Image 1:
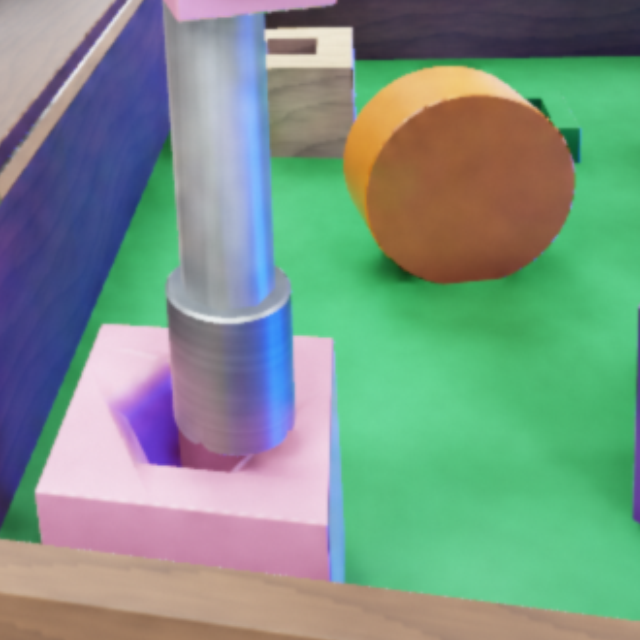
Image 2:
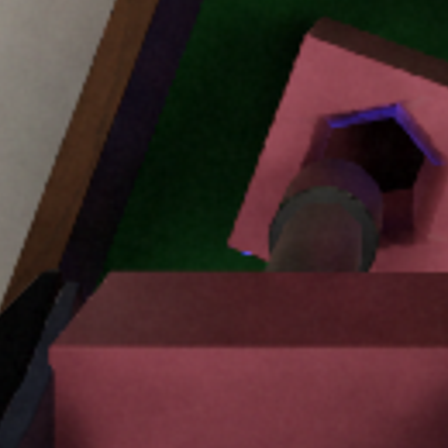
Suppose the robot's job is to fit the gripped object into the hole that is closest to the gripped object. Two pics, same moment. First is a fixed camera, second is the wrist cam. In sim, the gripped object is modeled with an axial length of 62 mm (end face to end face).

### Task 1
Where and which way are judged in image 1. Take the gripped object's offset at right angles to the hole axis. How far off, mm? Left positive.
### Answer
-3 mm
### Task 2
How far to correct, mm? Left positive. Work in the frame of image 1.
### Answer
3 mm
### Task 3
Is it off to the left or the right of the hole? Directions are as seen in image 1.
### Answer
right
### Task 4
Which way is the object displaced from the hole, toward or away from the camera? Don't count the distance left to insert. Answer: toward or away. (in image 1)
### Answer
toward
